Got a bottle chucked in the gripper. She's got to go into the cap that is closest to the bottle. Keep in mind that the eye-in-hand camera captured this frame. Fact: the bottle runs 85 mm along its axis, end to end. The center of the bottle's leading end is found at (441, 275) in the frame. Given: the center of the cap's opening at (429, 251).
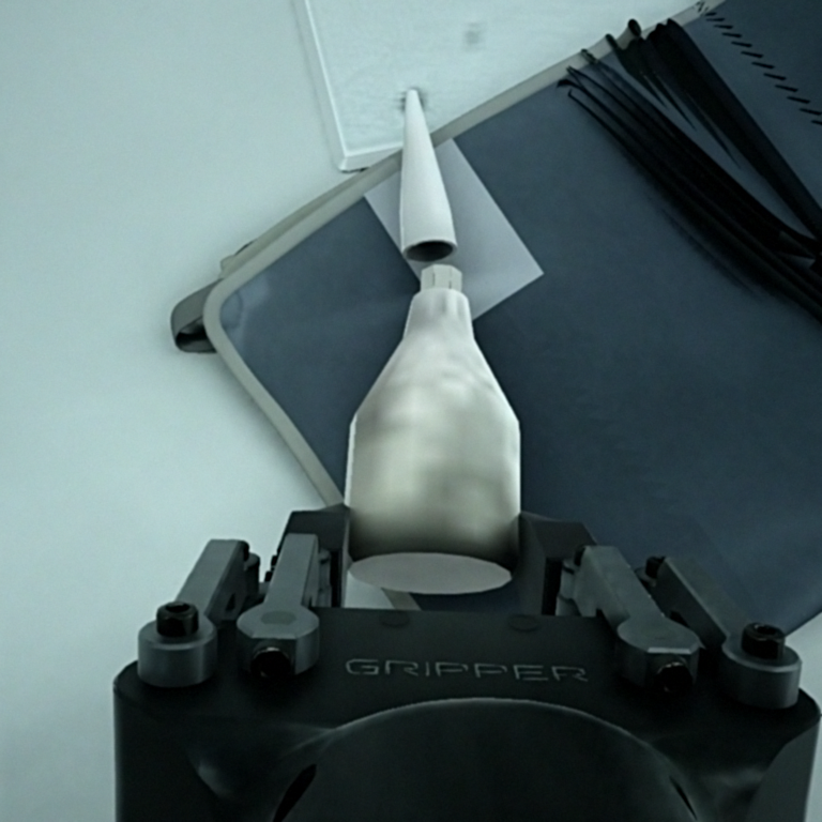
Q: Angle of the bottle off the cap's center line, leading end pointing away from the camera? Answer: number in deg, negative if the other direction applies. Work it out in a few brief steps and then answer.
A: If it were straight, the bottle would be seen about 67° from end-on
It's seen about 57° from end-on
Its rear end leans 67 - 57 = 10° towards the camera, so its leading end points away from the camera
So: 10
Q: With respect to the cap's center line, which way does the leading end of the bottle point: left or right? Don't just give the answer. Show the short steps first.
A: Leading end at (441, 275)
50 mm back along its center line: (435, 440)
If it were straight, that would be at (461, 449)
The difference has a component of 25.2 px left
At about 3.83 px/mm, that's 25.2 / 3.83 = 6.6 mm
Its rear end leans asin(6.6 / 50) = 8° that way, so its leading end points right
So: right
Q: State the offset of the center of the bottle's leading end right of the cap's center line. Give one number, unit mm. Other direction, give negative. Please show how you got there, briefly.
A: Leading end at (441, 275), cap at (429, 251)
Gap along the axis ≈ 7.4 mm
Pushed straight in, it lands at (438, 251)
Its miss has a component of 8.8 px right
Scale that way ≈ 3.55 px/mm
Offset = 8.8 / 3.55 = 2.5 mm
So: 2.5
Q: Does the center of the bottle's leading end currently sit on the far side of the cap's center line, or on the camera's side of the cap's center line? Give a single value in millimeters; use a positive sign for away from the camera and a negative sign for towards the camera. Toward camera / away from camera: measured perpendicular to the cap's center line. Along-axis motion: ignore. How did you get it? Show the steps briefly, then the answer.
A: Leading end at (441, 275), cap at (429, 251)
Gap along the axis ≈ 7.4 mm
Pushed straight in, it lands at (438, 251)
Its miss has a component of 1.0 px away from the camera
Scale that way ≈ 1.47 px/mm
Offset = 1.0 / 1.47 = 0.7 mm
So: 0.7
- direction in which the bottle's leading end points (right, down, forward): [0.05, -0.91, 0.41]
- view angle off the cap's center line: 66°
